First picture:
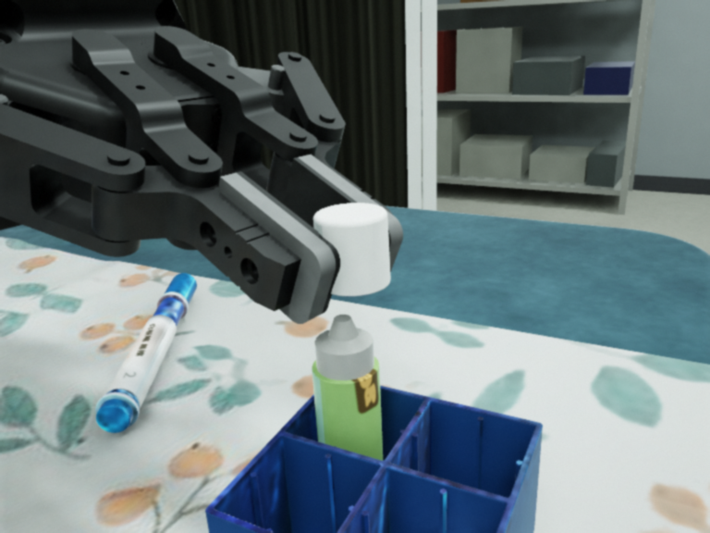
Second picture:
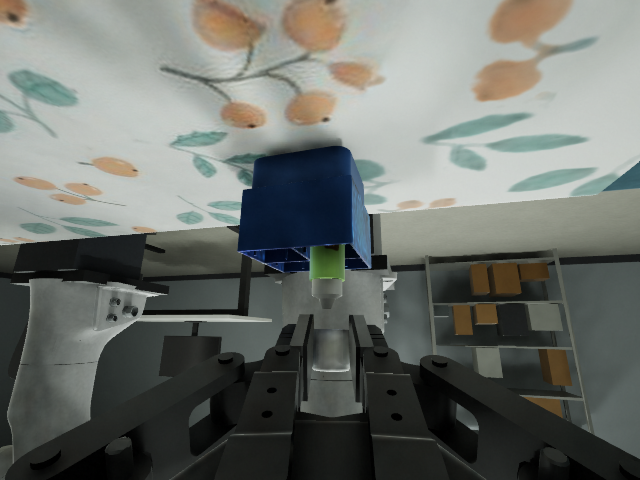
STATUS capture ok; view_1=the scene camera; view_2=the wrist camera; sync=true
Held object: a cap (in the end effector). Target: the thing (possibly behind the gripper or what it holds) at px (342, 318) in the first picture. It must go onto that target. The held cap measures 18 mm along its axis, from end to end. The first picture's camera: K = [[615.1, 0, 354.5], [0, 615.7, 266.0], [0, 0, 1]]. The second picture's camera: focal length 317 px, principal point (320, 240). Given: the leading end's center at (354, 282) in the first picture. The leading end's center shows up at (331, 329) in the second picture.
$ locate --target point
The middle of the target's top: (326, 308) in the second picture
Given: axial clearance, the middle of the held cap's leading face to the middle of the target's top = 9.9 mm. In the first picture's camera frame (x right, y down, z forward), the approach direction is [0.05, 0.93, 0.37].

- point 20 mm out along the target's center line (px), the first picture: (338, 244)
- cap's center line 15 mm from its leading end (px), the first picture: (350, 225)
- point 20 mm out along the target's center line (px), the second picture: (326, 351)
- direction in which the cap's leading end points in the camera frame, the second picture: [0.01, -0.95, 0.30]
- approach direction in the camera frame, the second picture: [0.01, -0.96, 0.28]
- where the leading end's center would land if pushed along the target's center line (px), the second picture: (331, 309)
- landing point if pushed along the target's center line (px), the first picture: (356, 318)
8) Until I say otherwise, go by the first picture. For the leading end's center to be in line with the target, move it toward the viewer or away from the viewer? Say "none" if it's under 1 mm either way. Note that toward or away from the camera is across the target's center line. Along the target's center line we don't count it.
none
